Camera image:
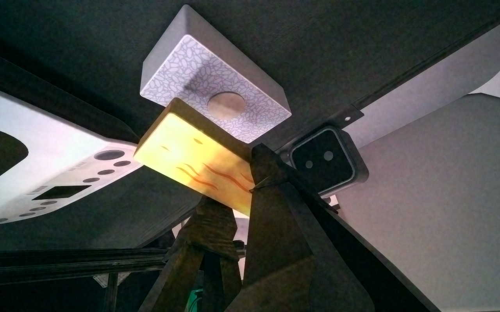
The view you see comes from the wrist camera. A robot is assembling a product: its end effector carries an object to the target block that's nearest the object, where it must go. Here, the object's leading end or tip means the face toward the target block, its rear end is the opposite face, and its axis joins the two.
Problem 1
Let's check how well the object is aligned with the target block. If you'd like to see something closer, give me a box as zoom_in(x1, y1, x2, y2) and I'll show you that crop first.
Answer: zoom_in(140, 20, 430, 310)
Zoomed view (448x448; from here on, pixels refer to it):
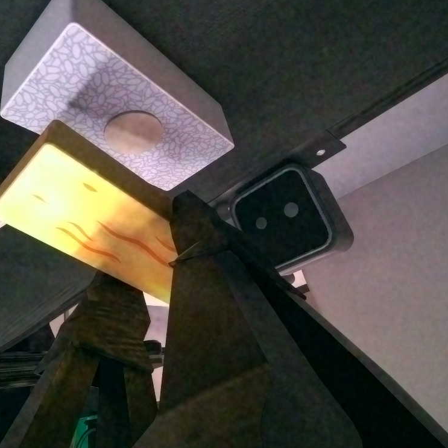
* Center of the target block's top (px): (133, 135)
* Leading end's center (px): (147, 228)
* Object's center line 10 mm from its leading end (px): (148, 255)
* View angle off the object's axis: 44.3°
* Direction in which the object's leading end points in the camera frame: [-0.07, -0.66, 0.75]
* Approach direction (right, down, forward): [-0.17, -0.85, 0.50]
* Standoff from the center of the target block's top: 31.9 mm
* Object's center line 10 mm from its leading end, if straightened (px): (152, 261)
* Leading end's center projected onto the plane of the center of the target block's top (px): (134, 143)

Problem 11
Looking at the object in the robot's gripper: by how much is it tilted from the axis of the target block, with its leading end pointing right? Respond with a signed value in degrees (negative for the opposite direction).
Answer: 4.7

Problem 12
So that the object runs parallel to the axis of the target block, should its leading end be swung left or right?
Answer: Left

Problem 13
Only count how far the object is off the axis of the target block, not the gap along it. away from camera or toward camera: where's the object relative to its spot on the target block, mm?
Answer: away from camera, 4.1 mm

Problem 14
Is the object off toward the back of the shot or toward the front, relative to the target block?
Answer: Toward the back

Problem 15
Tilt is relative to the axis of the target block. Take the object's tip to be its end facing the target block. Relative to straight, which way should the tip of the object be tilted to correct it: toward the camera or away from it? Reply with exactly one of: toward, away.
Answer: toward
